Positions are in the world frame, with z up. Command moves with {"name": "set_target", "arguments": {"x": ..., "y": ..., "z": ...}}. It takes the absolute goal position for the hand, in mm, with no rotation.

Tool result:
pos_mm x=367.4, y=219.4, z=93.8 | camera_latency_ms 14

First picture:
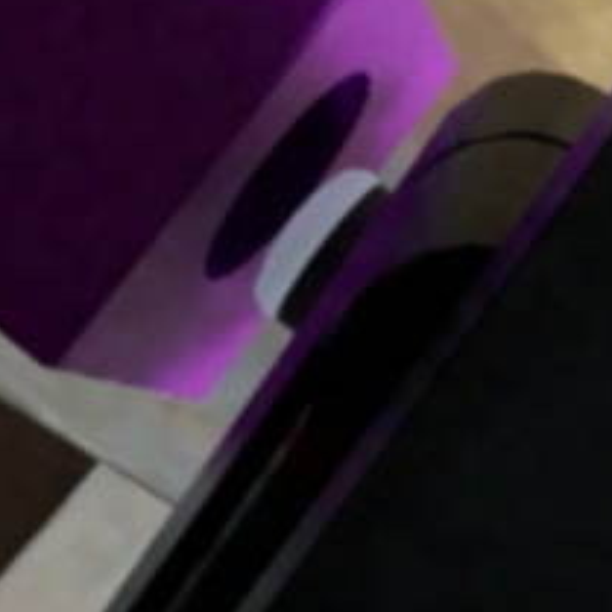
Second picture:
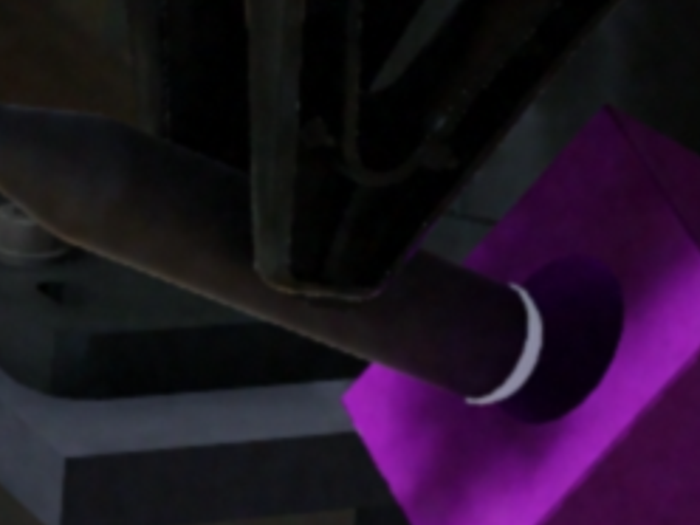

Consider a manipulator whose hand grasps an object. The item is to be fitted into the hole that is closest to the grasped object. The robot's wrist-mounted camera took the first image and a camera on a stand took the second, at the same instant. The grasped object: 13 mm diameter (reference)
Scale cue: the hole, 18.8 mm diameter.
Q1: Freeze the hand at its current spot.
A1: {"name": "set_target", "arguments": {"x": 367.4, "y": 219.4, "z": 93.8}}

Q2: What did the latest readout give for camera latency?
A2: 14 ms
